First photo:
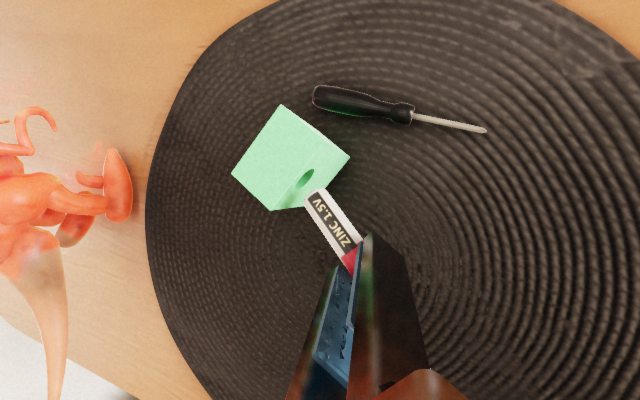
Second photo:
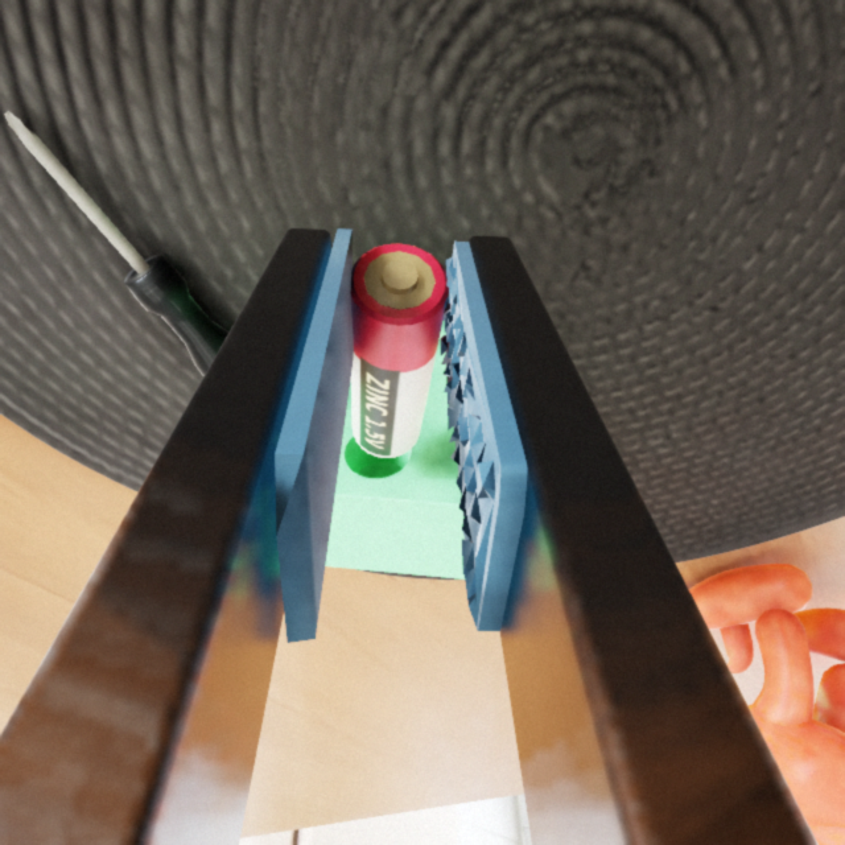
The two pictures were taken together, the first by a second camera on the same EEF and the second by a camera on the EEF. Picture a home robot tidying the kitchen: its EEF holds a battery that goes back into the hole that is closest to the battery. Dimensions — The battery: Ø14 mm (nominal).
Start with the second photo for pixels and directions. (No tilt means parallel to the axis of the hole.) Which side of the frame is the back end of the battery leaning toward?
Right
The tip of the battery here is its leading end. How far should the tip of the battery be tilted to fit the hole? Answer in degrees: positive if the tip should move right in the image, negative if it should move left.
+4.1°
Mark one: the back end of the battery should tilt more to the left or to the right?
left
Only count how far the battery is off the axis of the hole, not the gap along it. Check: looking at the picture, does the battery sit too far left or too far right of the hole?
Too far right
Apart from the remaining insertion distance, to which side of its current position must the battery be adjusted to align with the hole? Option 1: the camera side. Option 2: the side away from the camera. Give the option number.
2
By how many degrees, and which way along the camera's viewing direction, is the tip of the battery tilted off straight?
18.2° away from the camera
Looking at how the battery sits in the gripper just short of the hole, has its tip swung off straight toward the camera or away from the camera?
Its tip has swung 18.2° away from the camera.
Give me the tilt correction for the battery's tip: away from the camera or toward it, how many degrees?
Toward the camera, 18.2°
